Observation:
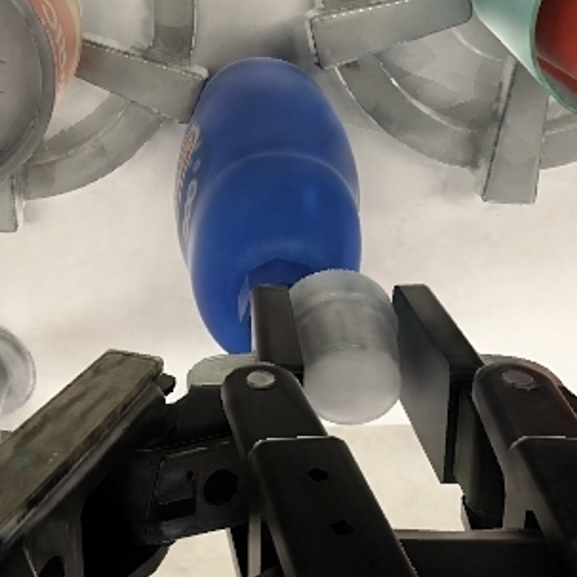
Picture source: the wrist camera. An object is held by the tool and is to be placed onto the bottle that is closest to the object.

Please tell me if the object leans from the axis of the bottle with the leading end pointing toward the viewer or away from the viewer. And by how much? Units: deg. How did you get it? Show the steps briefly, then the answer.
Leading end at [334, 319]
20 mm back along its center line: [349, 375]
If it were straight, that would be at [349, 375]
The difference has a component of 0.3 px away from the viewer
At about 4.39 px/mm, that's 0.3 / 4.39 = 0.1 mm
Its rear end leans asin(0.1 / 20) = 0° that way
Final answer: 0 degrees
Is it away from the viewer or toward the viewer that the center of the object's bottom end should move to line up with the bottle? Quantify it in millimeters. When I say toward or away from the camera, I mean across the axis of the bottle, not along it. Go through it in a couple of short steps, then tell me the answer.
Leading end at [334, 319], bottle at [284, 320]
Gap along the axis ≈ 5.0 mm
Pushed straight on, it lands at [330, 307]
Its miss has a component of 4.3 px toward the viewer
Scale that way ≈ 3.94 px/mm
Offset = 4.3 / 3.94 = 1.1 mm
Final answer: Away, 1.1 mm
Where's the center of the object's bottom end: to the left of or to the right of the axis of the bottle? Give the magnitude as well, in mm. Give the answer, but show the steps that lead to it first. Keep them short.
Leading end at [334, 319], bottle at [284, 320]
Gap along the axis ≈ 5.0 mm
Pushed straight on, it lands at [330, 307]
Its miss has a component of 48.1 px to the right
Scale that way ≈ 4.61 px/mm
Offset = 48.1 / 4.61 = 10.4 mm
Final answer: Right, 10.4 mm
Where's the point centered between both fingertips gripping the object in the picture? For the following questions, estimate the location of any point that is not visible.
[337, 328]
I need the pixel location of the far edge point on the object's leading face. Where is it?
[344, 366]
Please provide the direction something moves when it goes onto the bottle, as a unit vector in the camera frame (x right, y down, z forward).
[0.05, -0.38, 0.92]
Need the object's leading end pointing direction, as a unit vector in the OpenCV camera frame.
[0.05, -0.38, 0.92]
